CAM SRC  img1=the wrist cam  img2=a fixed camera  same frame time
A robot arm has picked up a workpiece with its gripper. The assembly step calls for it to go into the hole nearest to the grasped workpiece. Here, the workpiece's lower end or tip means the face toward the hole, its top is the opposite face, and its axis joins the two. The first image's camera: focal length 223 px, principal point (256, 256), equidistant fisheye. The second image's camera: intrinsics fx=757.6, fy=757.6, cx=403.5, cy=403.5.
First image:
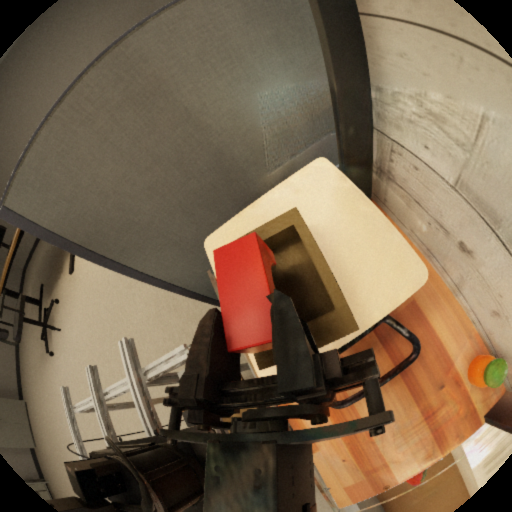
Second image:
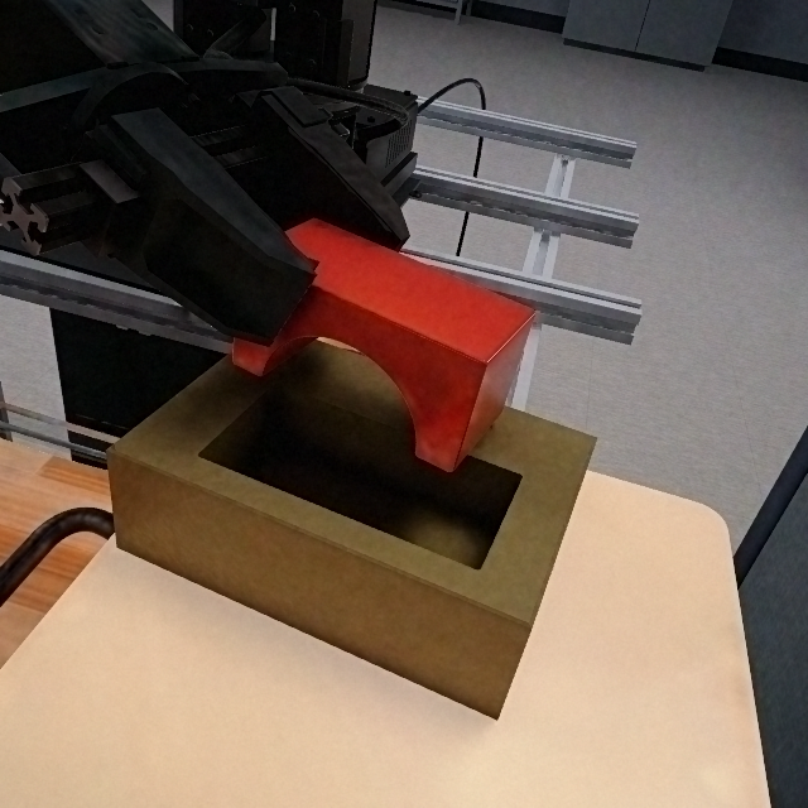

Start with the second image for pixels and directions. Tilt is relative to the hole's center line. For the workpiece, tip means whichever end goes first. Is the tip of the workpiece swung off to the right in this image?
No.

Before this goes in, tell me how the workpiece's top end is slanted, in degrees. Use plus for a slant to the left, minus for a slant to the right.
-2°

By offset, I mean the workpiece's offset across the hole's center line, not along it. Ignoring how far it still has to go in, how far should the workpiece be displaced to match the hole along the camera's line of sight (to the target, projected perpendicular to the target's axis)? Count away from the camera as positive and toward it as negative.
-24 mm

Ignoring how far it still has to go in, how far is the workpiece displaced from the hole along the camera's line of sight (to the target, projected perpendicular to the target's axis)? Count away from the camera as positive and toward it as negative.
+24 mm

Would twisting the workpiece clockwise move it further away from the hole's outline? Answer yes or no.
Yes

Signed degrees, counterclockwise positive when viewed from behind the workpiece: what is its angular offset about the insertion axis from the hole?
-6

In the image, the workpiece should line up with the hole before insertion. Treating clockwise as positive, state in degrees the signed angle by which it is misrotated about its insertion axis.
+6°
